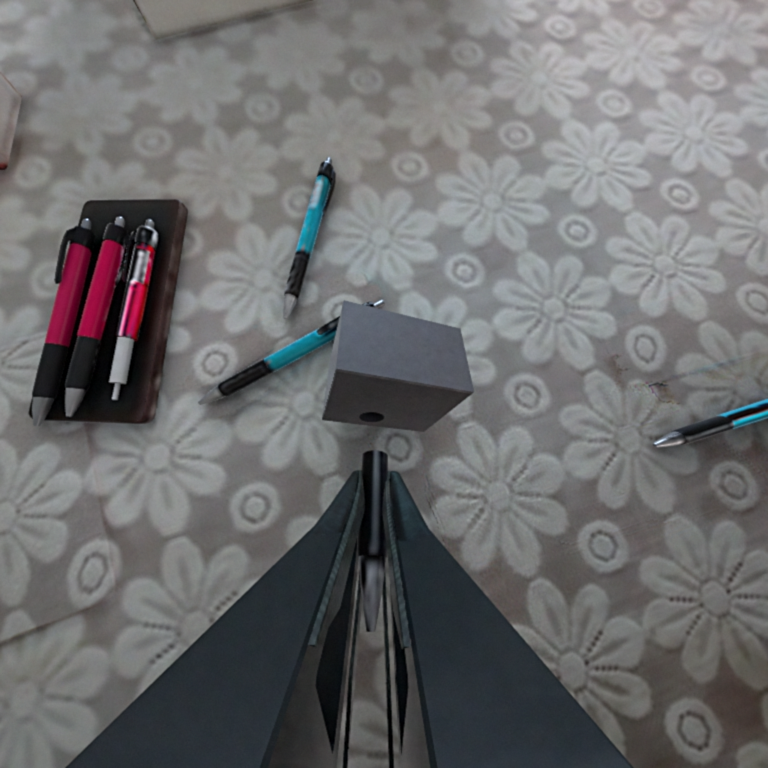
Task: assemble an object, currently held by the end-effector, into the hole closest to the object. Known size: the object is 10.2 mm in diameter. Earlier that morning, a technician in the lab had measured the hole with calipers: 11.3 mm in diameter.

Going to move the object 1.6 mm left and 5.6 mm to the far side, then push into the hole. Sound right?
No. Tilt the object's rear end 9 degrees to the far side, pivoting on its leading end. Then make that move, and guide it straight in.
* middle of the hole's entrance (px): [371, 417]
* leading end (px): [374, 455]
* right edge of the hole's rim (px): [384, 417]
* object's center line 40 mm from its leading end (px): [371, 586]
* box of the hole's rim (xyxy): [359, 412, 384, 422]
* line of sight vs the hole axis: 66 degrees
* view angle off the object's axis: 66 degrees
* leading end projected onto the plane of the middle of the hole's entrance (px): [375, 412]
